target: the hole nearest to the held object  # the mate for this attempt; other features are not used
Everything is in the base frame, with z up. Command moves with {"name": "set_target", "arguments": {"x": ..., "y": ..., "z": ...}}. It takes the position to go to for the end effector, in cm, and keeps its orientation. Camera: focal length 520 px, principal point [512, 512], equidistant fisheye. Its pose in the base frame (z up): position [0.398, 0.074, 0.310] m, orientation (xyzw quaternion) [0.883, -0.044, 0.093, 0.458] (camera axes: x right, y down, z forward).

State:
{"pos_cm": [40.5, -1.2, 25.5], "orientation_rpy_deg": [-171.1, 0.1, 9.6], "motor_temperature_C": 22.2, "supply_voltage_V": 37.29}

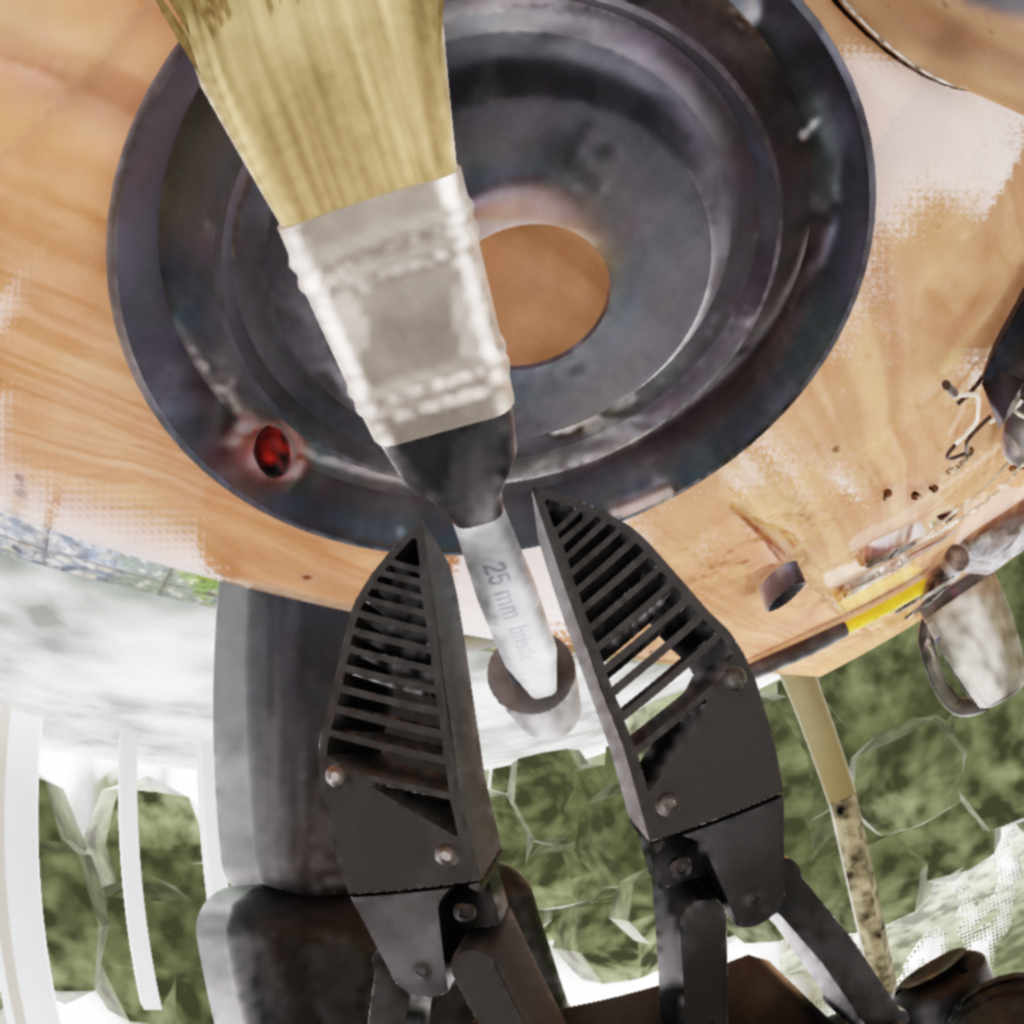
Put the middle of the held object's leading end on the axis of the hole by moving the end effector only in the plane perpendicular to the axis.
{"name": "set_target", "arguments": {"x": 40.2, "y": -1.2, "z": 24.7}}
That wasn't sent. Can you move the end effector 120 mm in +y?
{"name": "set_target", "arguments": {"x": 40.5, "y": 10.8, "z": 25.5}}
